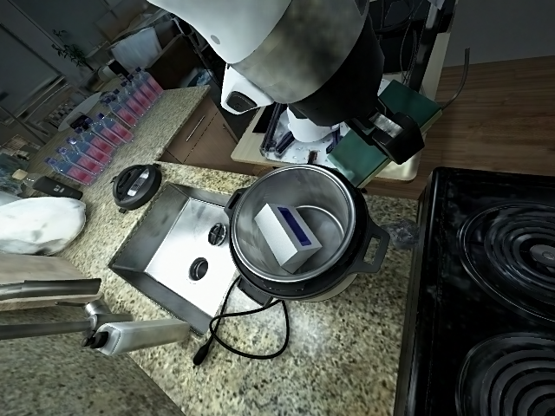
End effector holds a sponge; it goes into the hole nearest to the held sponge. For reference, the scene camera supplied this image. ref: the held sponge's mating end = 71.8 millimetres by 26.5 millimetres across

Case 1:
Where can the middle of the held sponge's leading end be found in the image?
(343, 172)

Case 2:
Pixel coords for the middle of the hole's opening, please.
(294, 225)

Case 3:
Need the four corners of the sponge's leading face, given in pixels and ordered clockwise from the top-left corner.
(326, 156), (333, 160), (361, 189), (355, 187)

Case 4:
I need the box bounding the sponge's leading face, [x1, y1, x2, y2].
[326, 156, 361, 189]

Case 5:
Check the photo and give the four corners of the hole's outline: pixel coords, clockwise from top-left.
(279, 210), (288, 211), (309, 240), (300, 242)

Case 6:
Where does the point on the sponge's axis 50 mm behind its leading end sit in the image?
(368, 146)

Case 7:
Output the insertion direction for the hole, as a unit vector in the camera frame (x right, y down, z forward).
[-0.60, 0.67, 0.44]

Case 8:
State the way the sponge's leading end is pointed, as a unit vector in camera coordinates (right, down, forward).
[-0.55, 0.66, 0.51]

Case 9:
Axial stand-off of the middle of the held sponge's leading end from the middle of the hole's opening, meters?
0.1266 m

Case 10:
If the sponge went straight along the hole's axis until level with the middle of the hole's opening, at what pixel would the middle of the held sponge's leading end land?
(292, 223)

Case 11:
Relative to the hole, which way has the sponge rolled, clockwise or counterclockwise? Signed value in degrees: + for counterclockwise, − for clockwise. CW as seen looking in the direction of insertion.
-0.6

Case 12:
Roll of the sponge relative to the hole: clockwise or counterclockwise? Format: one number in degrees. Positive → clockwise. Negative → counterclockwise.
0.6

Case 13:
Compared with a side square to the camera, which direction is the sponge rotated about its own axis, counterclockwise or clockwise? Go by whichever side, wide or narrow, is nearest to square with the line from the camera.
clockwise

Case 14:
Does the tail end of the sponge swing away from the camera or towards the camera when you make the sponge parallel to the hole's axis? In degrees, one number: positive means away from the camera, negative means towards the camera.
5.0

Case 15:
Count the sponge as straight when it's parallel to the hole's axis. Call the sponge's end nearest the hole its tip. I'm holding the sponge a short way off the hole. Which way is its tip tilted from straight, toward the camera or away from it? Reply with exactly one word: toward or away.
away
